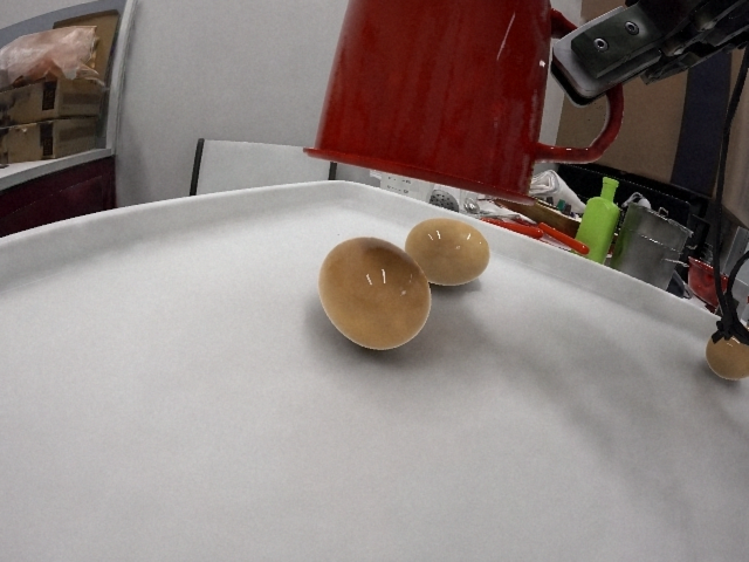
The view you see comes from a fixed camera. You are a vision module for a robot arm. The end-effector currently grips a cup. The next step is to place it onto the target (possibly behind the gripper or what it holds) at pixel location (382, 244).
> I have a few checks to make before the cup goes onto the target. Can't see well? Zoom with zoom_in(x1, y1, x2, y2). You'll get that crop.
zoom_in(260, 0, 670, 410)
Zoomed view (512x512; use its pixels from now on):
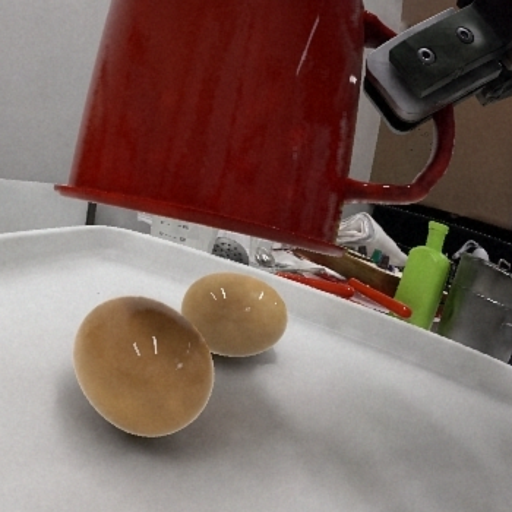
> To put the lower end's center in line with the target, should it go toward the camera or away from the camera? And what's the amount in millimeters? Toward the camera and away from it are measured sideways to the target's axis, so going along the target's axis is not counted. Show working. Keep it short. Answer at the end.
Lower end at [201, 221], target at [153, 305]
Gap along the axis ≈ 29.9 mm
Pushed straight on, it lands at [182, 310]
Its miss has a component of 1.3 px away from the camera
Scale that way ≈ 0.91 px/mm
Offset = 1.3 / 0.91 = 1.4 mm
Answer: 1.4 mm toward
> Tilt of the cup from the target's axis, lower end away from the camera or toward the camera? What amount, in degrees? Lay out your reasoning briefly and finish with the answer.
If it were straight, the cup would be seen about 85° from end-on
It's seen about 88° from end-on
Its top leans 88 - 85 = 3° away from the camera, so its lower end points toward the camera
Answer: 3° toward
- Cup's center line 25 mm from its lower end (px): [217, 145]
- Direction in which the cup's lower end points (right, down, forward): [-0.18, 0.92, 0.35]
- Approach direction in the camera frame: [-0.17, 0.90, 0.40]
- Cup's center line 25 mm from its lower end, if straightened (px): [217, 144]
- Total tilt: 3°
